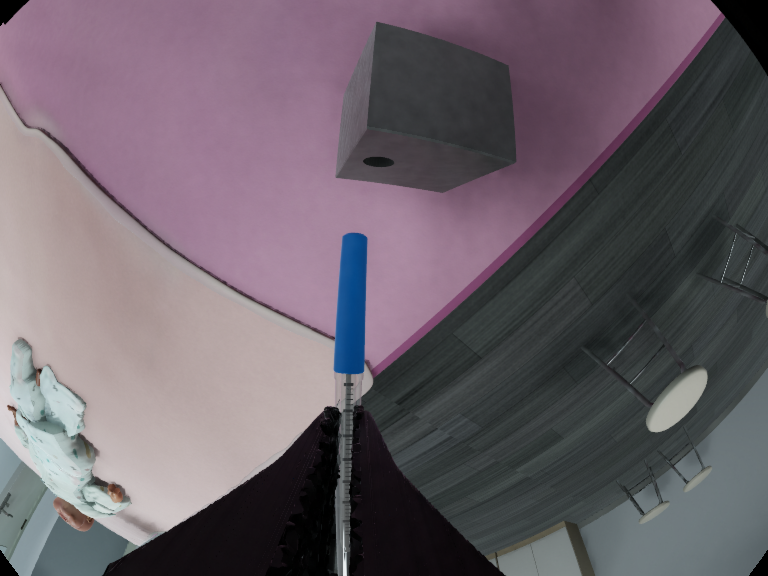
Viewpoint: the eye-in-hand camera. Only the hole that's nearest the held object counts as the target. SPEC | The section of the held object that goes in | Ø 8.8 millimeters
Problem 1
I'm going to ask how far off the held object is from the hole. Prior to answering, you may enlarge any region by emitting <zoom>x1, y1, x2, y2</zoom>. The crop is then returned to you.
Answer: <zoom>280, 100, 510, 330</zoom>
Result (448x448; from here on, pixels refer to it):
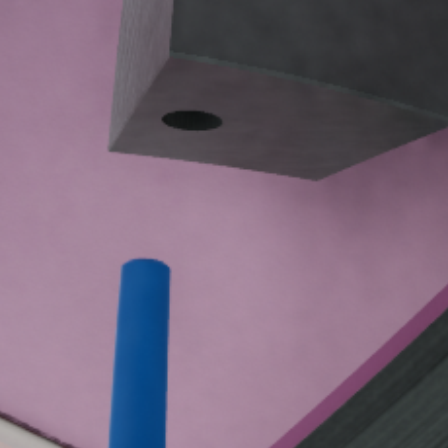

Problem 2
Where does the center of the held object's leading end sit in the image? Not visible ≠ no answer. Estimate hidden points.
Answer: [146, 263]

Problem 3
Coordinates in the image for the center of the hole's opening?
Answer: [192, 121]

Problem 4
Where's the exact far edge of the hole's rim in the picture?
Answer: [190, 130]

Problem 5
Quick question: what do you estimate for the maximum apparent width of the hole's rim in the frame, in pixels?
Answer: 61 px

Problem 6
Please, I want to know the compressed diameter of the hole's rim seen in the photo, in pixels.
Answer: 20 px

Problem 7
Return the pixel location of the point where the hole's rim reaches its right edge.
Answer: [222, 123]

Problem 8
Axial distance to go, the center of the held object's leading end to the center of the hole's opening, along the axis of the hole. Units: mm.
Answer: 23.2 mm

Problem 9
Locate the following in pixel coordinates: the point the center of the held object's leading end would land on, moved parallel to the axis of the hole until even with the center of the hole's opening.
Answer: [155, 122]

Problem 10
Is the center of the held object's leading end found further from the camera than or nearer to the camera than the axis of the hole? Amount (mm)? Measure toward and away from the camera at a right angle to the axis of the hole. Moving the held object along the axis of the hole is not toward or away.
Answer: further, 1.9 mm

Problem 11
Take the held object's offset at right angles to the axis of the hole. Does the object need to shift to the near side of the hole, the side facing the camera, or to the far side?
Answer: near

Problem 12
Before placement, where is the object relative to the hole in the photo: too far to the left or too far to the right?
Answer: It's too far to the left.

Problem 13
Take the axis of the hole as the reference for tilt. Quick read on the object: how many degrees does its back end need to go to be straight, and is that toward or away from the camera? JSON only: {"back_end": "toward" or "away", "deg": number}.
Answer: {"back_end": "away", "deg": 9}

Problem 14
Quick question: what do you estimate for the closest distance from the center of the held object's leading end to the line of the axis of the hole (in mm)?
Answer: 6.1 mm
